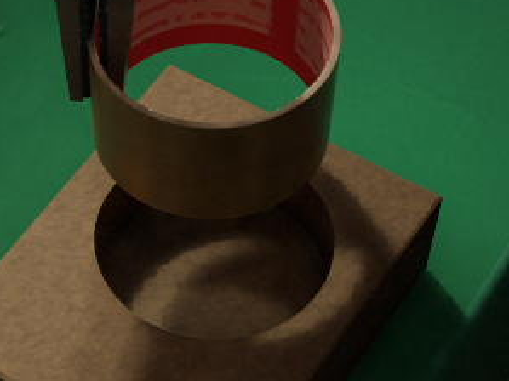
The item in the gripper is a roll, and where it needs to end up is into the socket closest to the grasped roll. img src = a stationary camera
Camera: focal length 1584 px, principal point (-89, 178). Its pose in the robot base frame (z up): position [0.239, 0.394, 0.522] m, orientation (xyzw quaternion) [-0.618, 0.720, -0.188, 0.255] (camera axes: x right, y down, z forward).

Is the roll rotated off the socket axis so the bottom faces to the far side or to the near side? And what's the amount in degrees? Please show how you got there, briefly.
Bottom at (209, 125)
30 mm back along its center line: (211, 69)
If it were straight, that would be at (210, 70)
The difference has a component of 1.4 px to the far side
At about 2.31 px/mm, that's 1.4 / 2.31 = 0.6 mm
Its top leans asin(0.6 / 30) = 1° that way, so its bottom points to the near side
Final answer: Near side, 1°

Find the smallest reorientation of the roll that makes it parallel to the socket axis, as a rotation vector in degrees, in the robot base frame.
[-1, -1, 0]

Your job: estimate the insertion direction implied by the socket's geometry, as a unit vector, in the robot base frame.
[0.00, 0.00, -1.00]

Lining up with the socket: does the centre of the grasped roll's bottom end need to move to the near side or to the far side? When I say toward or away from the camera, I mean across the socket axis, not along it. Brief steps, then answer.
Bottom at (209, 125), socket at (212, 237)
Gap along the axis ≈ 31.5 mm
Pushed straight in, it lands at (208, 178)
Its miss has a component of 58.5 px to the far side
Scale that way ≈ 2.28 px/mm
Offset = 58.5 / 2.28 = 25.7 mm
Final answer: Near side

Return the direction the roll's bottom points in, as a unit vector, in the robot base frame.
[-0.02, 0.01, -1.00]

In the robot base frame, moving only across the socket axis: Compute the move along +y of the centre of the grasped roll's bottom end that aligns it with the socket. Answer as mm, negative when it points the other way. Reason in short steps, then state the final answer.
Move right ≈ 2.2 mm, along [-0.24, -0.97, 0.00]
Move to the far side ≈ -25.6 mm, along [0.97, -0.24, 0.00]
y: 2.2 × -0.97 + -25.6 × -0.24 = 4.0 mm
Final answer: 4.0

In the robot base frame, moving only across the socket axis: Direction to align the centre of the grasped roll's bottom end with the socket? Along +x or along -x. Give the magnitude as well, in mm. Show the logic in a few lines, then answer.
Move right ≈ 2.2 mm, along [-0.24, -0.97, 0.00]
Move to the far side ≈ -25.6 mm, along [0.97, -0.24, 0.00]
x: 2.2 × -0.24 + -25.6 × 0.97 = -25.4 mm
Final answer: -x, 25.4 mm

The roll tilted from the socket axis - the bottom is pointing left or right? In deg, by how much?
0°
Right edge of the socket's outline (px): (334, 241)
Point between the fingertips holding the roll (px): (99, 76)
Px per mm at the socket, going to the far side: 2.3
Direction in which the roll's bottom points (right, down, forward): [0.13, 0.60, 0.79]
